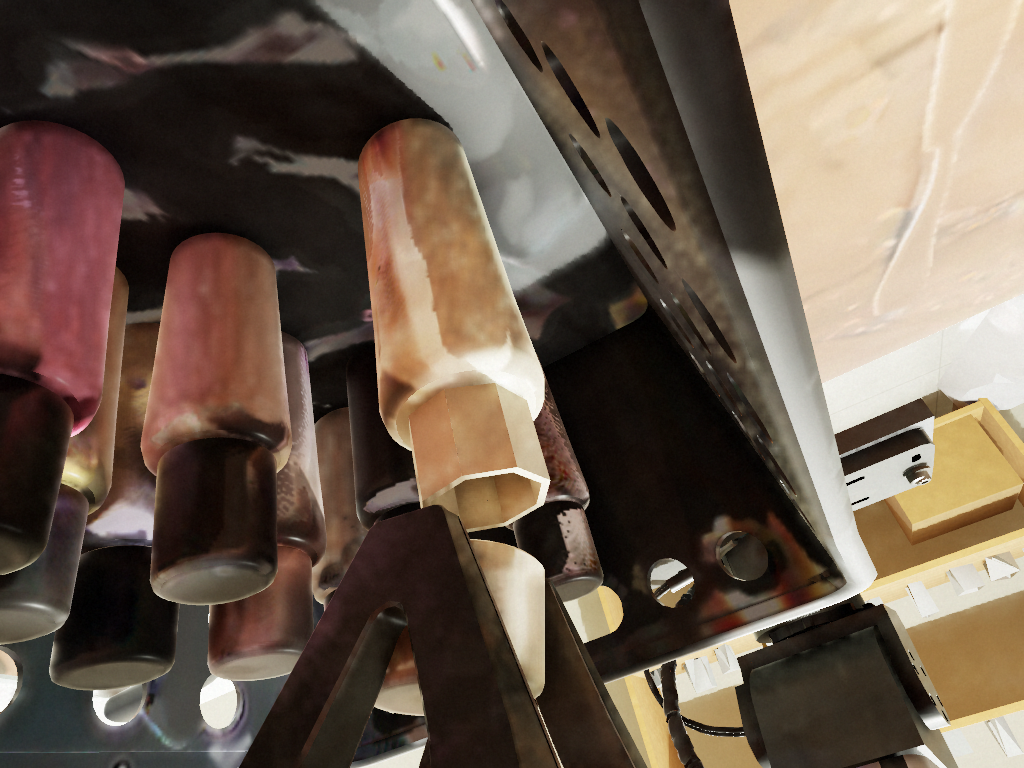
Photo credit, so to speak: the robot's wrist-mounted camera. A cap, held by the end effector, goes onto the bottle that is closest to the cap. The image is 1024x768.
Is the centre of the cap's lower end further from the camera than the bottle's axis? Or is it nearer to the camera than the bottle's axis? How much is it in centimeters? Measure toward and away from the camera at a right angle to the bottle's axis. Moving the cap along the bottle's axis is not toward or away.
0.60 cm further
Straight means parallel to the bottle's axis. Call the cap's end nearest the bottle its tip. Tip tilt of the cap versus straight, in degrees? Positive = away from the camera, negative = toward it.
+3°
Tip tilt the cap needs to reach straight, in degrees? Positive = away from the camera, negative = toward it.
-3°
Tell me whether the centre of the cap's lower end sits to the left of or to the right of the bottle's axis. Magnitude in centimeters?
0.61 cm left
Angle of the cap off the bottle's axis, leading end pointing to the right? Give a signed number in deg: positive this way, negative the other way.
12
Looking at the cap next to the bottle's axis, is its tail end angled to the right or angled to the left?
left
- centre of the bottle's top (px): [486, 502]
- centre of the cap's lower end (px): [461, 569]
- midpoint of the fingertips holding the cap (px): [472, 555]
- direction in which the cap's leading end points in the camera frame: [-0.01, -0.79, 0.62]
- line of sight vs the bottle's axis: 64°
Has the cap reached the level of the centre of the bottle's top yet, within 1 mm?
no
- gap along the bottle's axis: 0.79 cm
